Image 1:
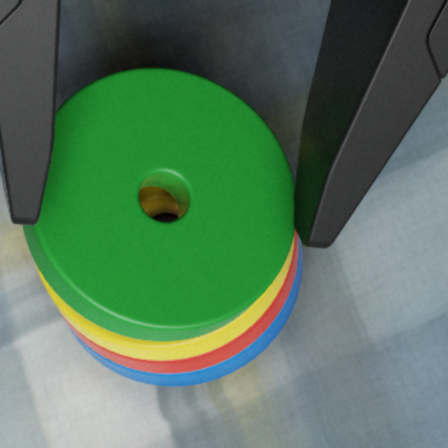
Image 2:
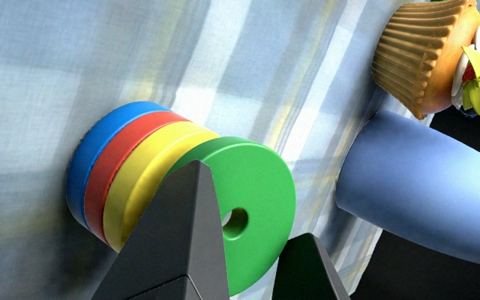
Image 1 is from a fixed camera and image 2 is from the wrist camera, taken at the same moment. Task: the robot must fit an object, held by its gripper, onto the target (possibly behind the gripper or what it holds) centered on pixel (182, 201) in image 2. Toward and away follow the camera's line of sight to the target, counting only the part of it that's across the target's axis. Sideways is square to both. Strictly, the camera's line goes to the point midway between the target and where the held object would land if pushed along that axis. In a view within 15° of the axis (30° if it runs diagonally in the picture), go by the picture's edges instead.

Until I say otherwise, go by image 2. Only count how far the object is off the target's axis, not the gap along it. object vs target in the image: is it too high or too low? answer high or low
high
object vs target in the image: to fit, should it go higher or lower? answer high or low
low
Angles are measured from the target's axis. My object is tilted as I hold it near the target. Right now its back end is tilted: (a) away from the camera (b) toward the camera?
b
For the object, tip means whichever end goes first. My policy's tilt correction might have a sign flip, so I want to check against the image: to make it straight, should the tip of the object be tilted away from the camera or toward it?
The tip should be tilted toward the camera.
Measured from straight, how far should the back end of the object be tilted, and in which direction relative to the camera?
21°, away from the camera
